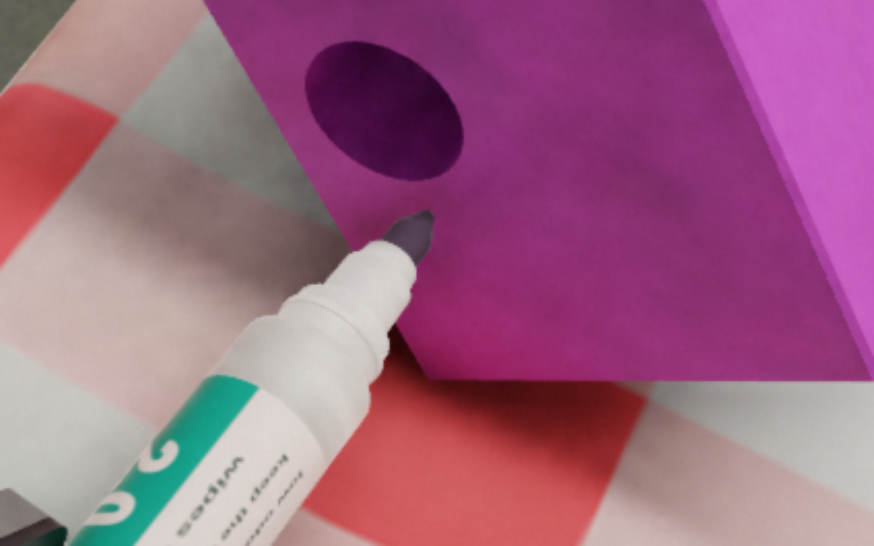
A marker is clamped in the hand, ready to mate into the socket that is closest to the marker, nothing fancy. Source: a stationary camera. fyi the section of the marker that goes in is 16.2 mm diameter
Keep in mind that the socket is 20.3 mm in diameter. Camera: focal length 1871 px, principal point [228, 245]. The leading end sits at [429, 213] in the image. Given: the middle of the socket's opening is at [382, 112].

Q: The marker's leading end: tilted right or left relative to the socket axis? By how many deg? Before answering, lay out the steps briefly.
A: Leading end at [429, 213]
50 mm back along its center line: [185, 526]
If it were straight, that would be at [215, 534]
The difference has a component of 28.7 px left
At about 9.84 px/mm, that's 28.7 / 9.84 = 2.9 mm
Its rear end leans asin(2.9 / 50) = 3° that way, so its leading end points right
=> right, 3°
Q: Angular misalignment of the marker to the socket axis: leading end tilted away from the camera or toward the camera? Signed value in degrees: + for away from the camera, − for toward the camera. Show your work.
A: Leading end at [429, 213]
50 mm back along its center line: [185, 526]
If it were straight, that would be at [215, 534]
The difference has a component of 12.1 px away from the camera
At about 4.5 px/mm, that's 12.1 / 4.5 = 2.7 mm
Its rear end leans asin(2.7 / 50) = 3° that way, so its leading end points toward the camera
=> -3
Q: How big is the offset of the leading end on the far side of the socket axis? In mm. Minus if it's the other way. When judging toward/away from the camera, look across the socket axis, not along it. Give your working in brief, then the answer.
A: Leading end at [429, 213], socket at [382, 112]
Gap along the axis ≈ 3.1 mm
Pushed straight in, it lands at [440, 196]
Its miss has a component of 36.2 px away from the camera
Scale that way ≈ 5.57 px/mm
Offset = 36.2 / 5.57 = 6.5 mm
=> 6.5
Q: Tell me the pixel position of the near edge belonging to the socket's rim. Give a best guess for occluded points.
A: [415, 62]
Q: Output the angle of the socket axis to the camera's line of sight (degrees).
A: 49°
